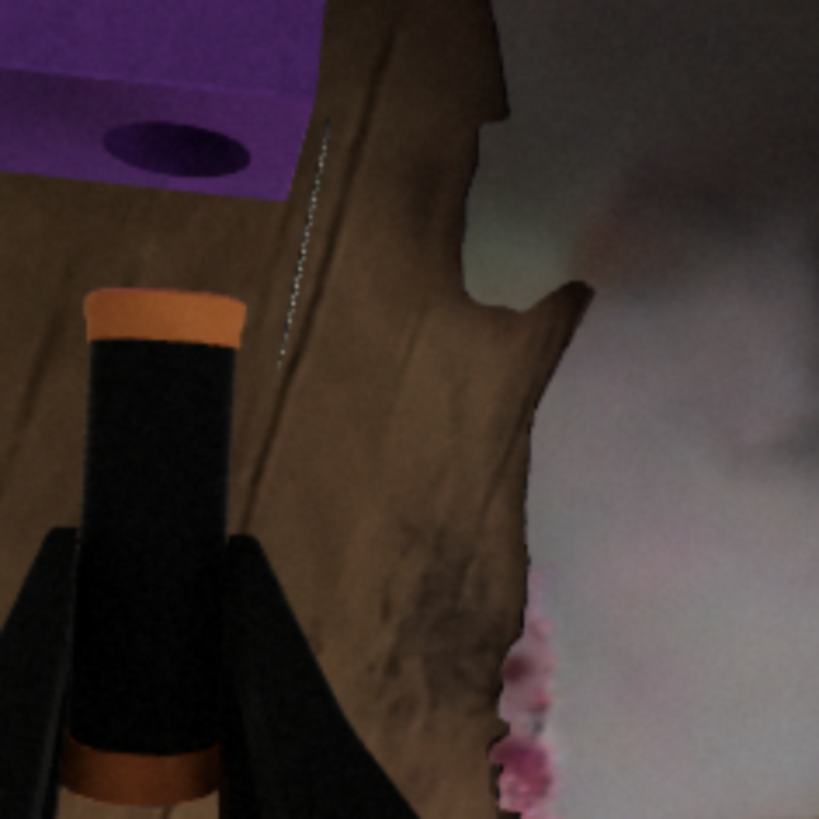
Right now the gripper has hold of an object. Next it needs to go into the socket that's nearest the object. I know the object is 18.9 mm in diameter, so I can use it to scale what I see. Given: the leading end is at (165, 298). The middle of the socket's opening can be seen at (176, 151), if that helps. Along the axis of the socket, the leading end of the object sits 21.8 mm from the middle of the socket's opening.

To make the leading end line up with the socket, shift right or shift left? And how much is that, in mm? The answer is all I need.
0.7 mm left

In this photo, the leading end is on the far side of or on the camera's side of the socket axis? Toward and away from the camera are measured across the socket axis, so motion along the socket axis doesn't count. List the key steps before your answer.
Leading end at (165, 298), socket at (176, 151)
Gap along the axis ≈ 21.8 mm
Pushed straight in, it lands at (185, 124)
Its miss has a component of 27.8 px towards the camera
Scale that way ≈ 2.84 px/mm
Offset = 27.8 / 2.84 = 9.8 mm
Final answer: camera's side

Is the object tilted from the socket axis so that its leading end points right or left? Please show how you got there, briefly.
Leading end at (165, 298)
50 mm back along its center line: (143, 721)
If it were straight, that would be at (117, 730)
The difference has a component of 25.5 px right
At about 8.71 px/mm, that's 25.5 / 8.71 = 2.9 mm
Its rear end leans asin(2.9 / 50) = 3° that way, so its leading end points left
Final answer: left

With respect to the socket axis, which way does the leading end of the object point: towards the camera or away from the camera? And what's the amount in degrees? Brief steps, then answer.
If it were straight, the object would be seen about 78° from end-on
It's seen about 84° from end-on
Its rear end leans 84 - 78 = 6° away from the camera, so its leading end points towards the camera
Final answer: 6° towards

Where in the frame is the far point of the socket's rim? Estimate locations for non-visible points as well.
(174, 176)

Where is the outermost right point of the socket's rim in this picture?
(251, 161)

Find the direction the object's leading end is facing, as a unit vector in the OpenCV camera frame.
[0.05, -1.00, 0.04]

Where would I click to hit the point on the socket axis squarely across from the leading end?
(158, 313)

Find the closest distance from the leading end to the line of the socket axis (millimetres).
9.8
